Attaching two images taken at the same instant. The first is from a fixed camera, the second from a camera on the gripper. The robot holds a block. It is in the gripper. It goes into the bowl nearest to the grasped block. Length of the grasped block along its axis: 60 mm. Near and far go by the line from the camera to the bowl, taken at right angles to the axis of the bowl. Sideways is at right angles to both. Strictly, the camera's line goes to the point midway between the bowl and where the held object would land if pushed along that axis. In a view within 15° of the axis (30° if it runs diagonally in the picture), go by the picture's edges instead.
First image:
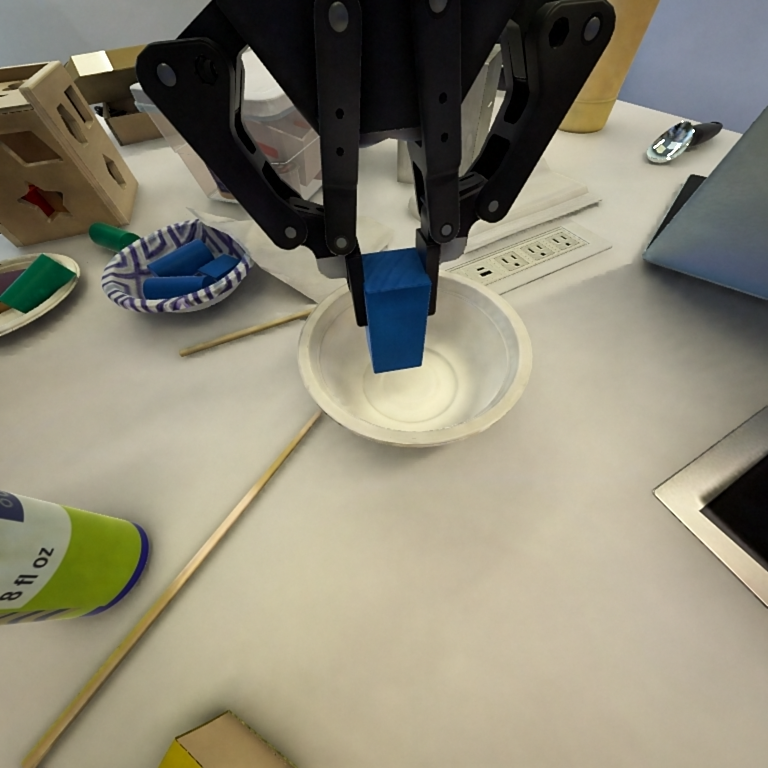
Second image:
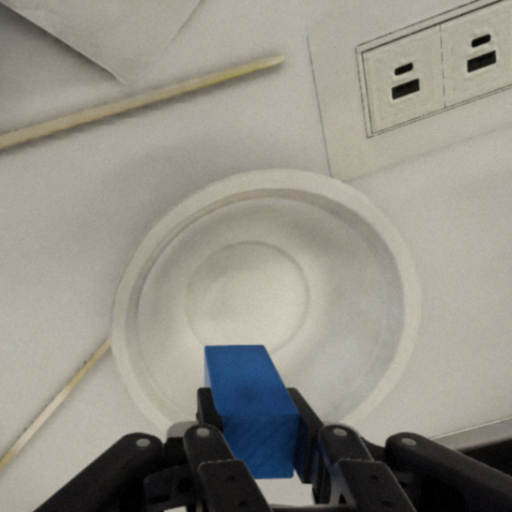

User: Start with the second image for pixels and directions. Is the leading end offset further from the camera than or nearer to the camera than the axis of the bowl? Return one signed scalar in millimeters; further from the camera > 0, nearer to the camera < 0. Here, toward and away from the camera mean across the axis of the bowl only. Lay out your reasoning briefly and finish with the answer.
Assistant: The second image: leading end at (233,371), bowl at (264,335)
The first image: leading end at (393,352), bowl at (412,337)
Let g be the gap along the axis, d the offset away from the second image's camera, and s the offset to the right in the second image
s ≈ -21.2 mm
In the second image it looks 8.5 mm out along the axis: 0.44 g + 0.89 d + 0.11 s = 8.5
In the first image it looks -9.8 mm out along the axis: 0.68 g - 0.58 d + 0.46 s = -9.8
Solving: g = 7.3 mm, d = 8.6 mm
So: 8.6
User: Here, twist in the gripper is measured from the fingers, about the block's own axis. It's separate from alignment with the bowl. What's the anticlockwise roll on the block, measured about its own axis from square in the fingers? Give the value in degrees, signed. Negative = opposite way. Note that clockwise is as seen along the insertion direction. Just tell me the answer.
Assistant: 1
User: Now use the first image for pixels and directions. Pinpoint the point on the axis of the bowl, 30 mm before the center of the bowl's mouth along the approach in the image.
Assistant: (414,302)
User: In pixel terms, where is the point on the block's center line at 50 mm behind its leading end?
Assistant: (392,286)
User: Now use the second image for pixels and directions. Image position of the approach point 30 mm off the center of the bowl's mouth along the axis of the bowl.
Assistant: (279,362)
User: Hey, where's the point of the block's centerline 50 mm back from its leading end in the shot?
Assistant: (251,431)
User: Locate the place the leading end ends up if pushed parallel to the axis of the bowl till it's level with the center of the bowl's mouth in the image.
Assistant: (231,364)
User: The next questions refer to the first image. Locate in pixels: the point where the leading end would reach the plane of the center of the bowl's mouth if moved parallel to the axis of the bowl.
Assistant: (393,359)
